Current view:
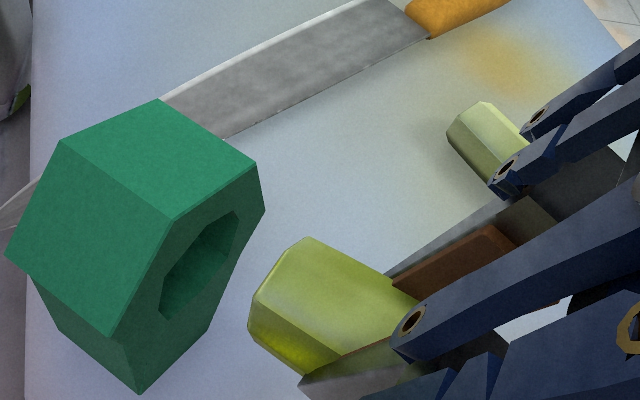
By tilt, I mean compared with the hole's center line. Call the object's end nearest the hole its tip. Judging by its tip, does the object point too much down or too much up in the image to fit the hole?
down

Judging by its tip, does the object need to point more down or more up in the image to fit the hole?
up

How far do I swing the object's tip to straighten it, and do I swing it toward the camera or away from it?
6°, toward the camera

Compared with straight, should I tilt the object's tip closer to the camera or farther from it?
Closer to the camera.

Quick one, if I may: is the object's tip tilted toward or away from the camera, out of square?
Away

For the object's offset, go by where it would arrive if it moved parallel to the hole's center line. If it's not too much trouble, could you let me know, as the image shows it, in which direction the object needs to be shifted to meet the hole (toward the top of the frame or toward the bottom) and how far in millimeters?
Toward the bottom of the frame, 7.6 mm

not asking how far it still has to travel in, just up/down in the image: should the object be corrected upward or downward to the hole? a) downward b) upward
a

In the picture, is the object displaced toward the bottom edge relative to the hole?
No
